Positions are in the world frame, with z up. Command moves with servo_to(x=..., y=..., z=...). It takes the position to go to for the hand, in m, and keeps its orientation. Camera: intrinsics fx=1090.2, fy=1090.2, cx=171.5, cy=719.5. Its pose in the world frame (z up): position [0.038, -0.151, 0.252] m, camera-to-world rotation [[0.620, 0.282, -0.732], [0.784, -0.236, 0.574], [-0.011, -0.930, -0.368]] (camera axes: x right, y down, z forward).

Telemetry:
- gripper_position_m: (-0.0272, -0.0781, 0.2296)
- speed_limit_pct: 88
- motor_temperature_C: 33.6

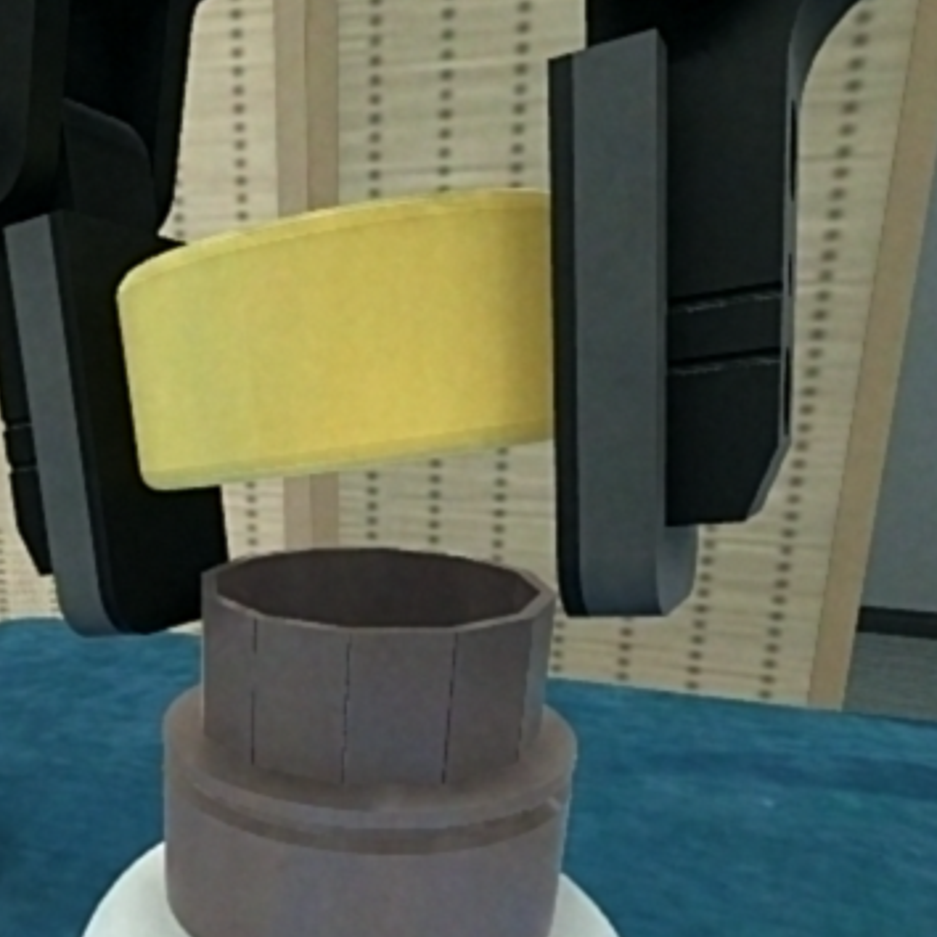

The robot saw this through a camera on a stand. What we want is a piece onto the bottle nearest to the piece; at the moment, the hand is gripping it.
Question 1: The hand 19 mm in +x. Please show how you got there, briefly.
Now at (-0.0272, -0.0781, 0.2296)
Move by (0.0190, 0.0000, 0.0000)
x: -0.0272 + 0.0190 = -0.0082
y: -0.0781 + 0.0000 = -0.0781
z: 0.2296 + 0.0000 = 0.2296
Answer: servo_to(x=-0.0082, y=-0.0781, z=0.2296)
